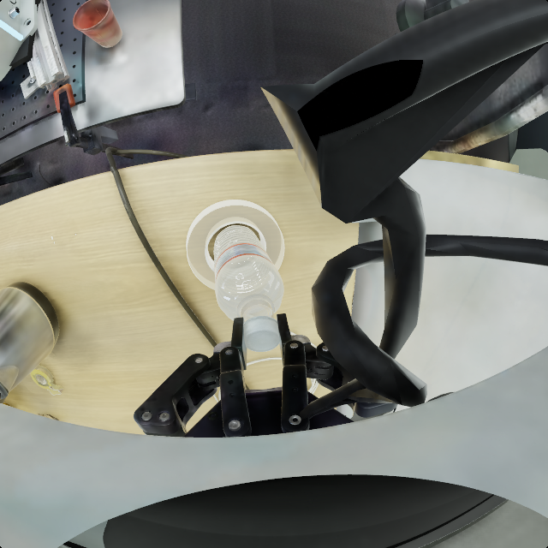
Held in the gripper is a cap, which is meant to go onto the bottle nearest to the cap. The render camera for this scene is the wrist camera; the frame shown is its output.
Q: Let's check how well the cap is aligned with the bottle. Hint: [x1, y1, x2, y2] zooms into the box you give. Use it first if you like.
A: [220, 290, 320, 390]
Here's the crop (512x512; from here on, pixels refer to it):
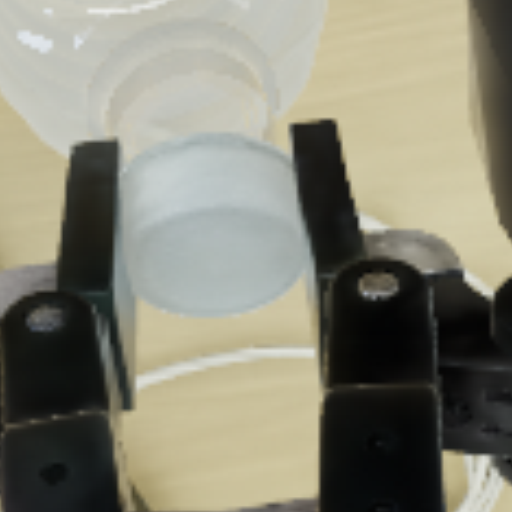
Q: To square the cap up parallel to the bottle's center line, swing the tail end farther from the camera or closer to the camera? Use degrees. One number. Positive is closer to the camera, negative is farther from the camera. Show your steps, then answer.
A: If it were straight, the cap would be seen about 36° from end-on
It's seen about 50° from end-on
Its tail end leans 50 - 36 = 14° farther from the camera, so its leading end points closer to the camera
Answer: 14
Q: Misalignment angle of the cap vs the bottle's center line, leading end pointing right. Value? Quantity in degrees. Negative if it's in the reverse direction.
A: 9
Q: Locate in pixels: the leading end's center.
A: (209, 199)
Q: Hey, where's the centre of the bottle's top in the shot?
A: (195, 147)
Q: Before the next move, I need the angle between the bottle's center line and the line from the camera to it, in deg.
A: 34
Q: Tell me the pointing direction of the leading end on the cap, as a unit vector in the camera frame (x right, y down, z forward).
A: [-0.10, -0.62, 0.78]
